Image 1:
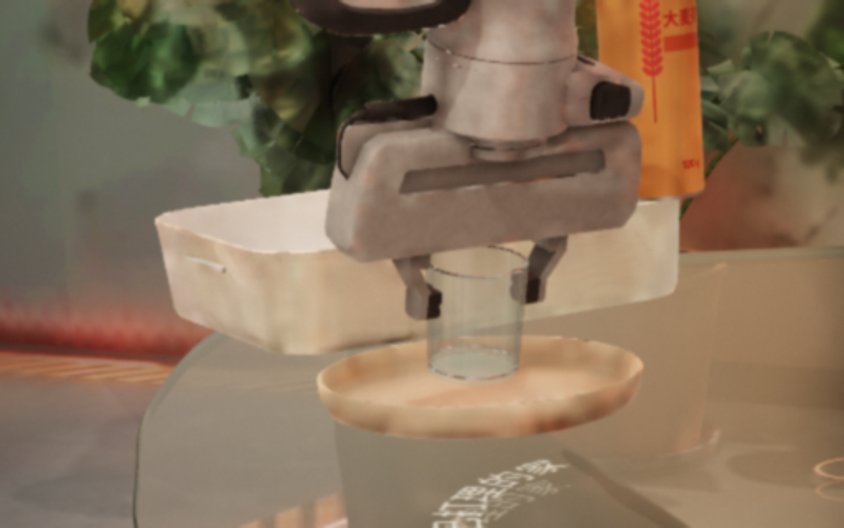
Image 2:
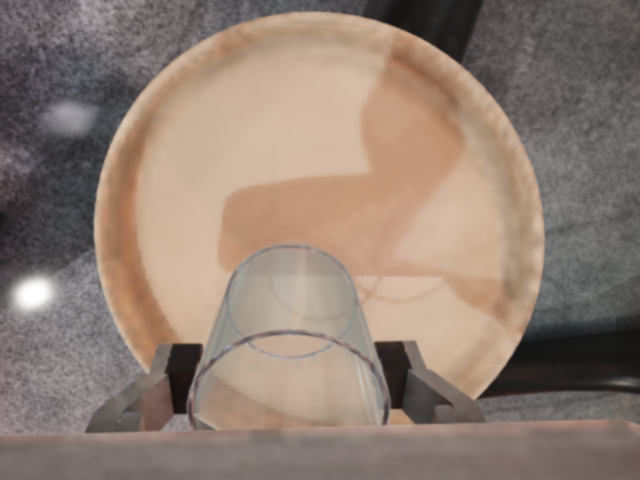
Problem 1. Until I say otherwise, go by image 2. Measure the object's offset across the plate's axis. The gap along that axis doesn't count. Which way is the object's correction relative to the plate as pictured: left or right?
Right
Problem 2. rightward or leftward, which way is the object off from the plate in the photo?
leftward
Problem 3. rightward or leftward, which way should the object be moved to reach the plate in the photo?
rightward
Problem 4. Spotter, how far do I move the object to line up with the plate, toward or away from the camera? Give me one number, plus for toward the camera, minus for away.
+14.8 mm
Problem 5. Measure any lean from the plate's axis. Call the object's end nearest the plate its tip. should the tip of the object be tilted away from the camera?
yes
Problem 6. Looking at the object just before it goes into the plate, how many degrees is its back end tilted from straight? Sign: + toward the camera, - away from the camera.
-9.6°
